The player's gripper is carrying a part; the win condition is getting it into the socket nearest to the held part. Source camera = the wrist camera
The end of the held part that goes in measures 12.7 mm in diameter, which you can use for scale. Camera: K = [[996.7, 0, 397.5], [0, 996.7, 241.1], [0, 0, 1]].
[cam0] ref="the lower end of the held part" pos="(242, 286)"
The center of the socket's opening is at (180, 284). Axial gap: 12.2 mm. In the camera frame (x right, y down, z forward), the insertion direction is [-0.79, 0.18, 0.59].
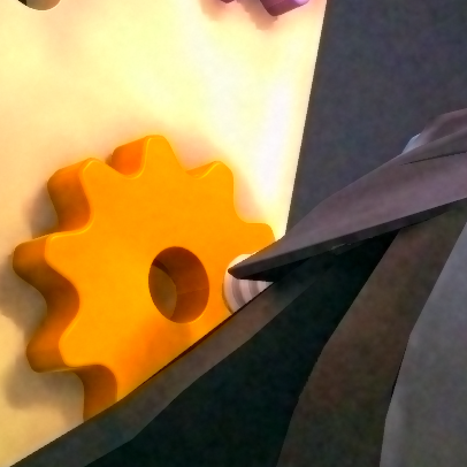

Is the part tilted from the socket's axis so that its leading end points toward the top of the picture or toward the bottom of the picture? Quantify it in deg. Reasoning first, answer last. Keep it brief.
Leading end at (242, 286)
10 mm back along its center line: (283, 278)
If it were straight, that would be at (284, 277)
The difference has a component of 0.9 px toward the bottom of the picture
At about 6.1 px/mm, that's 0.9 / 6.1 = 0.1 mm
Its tail end leans asin(0.1 / 10) = 1° that way, so its leading end points toward the top of the picture
Answer: Up, 1°

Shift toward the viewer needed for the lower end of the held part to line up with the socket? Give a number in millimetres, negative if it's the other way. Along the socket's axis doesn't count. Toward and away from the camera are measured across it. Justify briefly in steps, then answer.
Leading end at (242, 286), socket at (180, 284)
Gap along the axis ≈ 12.2 mm
Pushed straight in, it lands at (194, 296)
Its miss has a component of 11.6 px away from the viewer
Scale that way ≈ 4.36 px/mm
Offset = 11.6 / 4.36 = 2.7 mm
Answer: 2.7
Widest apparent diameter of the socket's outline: 77 px
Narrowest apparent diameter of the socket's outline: 59 px
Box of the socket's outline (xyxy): [149, 247, 209, 323]
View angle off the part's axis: 43°
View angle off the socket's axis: 41°
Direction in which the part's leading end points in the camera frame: [-0.77, 0.16, 0.62]
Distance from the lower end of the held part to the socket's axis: 3.7 mm
